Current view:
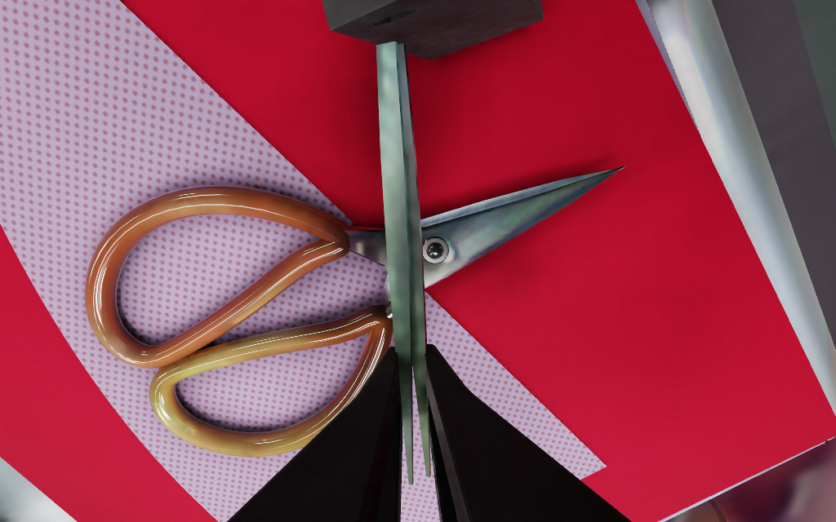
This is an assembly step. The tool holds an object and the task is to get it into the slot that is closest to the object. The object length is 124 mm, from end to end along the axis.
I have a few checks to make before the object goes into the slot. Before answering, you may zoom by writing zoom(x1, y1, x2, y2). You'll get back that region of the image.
zoom(280, 0, 500, 220)
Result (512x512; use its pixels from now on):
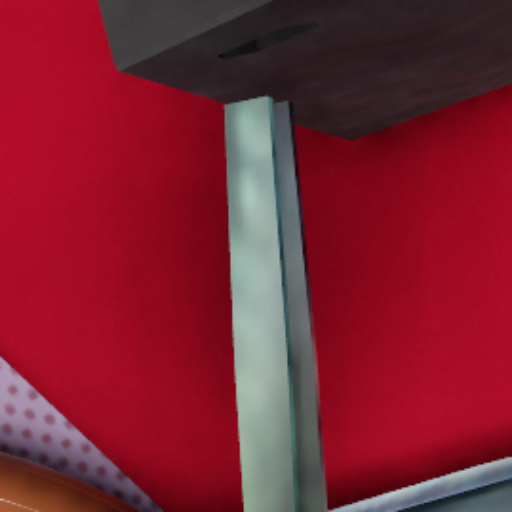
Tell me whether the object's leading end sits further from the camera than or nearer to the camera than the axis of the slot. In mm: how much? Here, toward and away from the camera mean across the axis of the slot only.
0.4 mm nearer
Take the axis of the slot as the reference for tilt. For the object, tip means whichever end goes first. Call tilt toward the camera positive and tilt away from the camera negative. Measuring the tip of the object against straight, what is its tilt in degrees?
-2°
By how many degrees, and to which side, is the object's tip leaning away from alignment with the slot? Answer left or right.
9 degrees, right
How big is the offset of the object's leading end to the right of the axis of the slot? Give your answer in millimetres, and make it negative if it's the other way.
-2.2
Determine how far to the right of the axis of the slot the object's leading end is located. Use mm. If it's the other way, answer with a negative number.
-2.2
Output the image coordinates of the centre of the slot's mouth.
(267, 40)
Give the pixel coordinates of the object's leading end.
(257, 100)
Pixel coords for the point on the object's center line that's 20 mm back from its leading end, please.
(271, 311)
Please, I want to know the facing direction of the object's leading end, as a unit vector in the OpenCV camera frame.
[-0.06, -0.97, -0.24]
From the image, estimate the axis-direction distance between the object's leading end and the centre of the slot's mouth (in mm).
5.0
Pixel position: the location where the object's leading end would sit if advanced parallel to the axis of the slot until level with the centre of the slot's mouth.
(245, 44)
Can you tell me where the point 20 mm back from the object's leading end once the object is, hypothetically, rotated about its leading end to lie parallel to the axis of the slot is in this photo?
(303, 307)
